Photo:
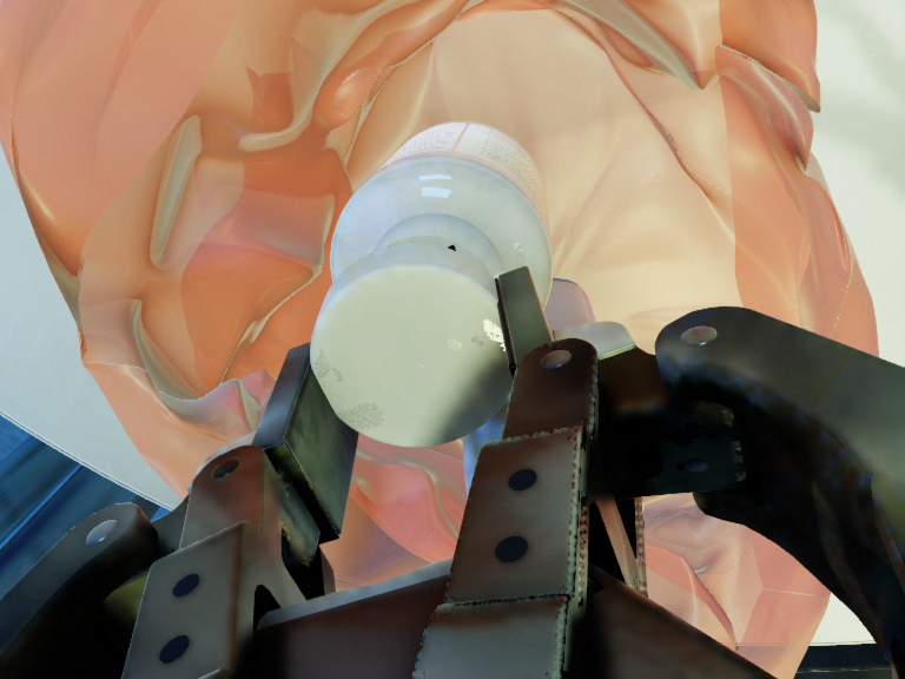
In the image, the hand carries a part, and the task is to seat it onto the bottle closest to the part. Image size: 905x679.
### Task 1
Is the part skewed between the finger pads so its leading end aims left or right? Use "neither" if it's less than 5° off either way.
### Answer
neither

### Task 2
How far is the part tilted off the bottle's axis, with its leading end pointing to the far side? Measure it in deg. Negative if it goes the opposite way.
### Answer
0

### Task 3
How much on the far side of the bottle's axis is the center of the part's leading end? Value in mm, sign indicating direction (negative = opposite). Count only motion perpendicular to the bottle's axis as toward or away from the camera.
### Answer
+1.6

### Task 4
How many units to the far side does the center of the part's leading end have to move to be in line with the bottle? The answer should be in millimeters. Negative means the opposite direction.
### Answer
-1.6

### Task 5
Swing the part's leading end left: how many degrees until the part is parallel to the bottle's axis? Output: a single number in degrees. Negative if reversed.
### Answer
-7

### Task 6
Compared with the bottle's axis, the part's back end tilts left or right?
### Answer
right

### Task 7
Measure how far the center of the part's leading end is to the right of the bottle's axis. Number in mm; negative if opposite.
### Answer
0.0
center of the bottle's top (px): [427, 304]
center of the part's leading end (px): [416, 336]
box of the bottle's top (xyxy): [358, 236, 498, 367]
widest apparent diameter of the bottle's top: 143 px
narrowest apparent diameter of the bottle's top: 131 px
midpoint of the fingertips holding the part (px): [424, 348]
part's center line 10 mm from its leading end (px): [414, 359]
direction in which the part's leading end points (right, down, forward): [-0.02, -0.45, 0.89]
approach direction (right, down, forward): [0.10, -0.41, 0.91]
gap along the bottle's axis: 13.7 mm
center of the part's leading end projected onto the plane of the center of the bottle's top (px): [425, 310]
